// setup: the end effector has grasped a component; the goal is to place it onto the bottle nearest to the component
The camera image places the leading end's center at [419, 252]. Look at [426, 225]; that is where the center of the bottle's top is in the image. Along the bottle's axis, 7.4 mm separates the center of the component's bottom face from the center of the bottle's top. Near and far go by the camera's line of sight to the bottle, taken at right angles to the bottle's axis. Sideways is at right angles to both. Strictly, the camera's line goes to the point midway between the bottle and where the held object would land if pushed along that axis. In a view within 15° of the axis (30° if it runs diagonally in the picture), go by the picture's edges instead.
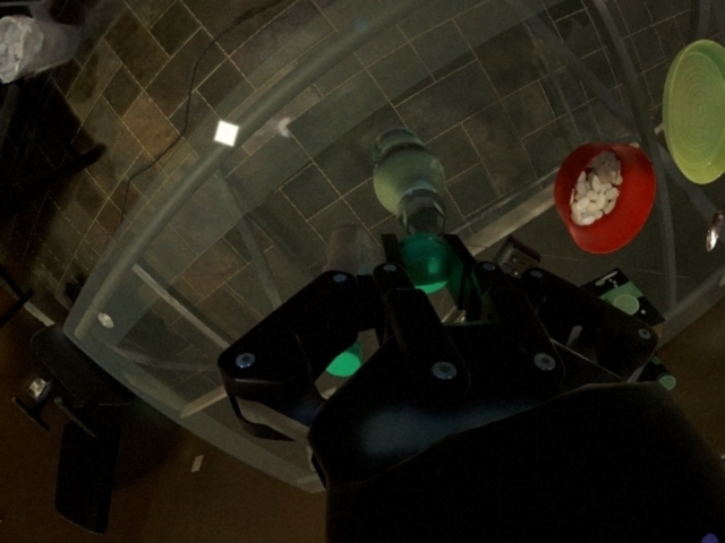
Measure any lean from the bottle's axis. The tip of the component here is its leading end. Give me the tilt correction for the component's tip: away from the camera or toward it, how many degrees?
Away from the camera, 15°

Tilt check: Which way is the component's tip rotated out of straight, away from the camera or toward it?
The tip is rotated 15° toward the camera.

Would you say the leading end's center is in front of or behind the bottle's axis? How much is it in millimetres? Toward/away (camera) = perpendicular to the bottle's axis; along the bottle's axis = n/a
9.2 mm behind

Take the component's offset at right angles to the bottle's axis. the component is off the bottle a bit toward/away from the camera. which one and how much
away, 9.2 mm
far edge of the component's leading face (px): [425, 268]
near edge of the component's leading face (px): [412, 233]
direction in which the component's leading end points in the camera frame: [-0.02, -0.75, 0.66]
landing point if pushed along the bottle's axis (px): [417, 244]
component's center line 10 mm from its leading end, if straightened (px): [422, 262]
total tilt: 15 degrees
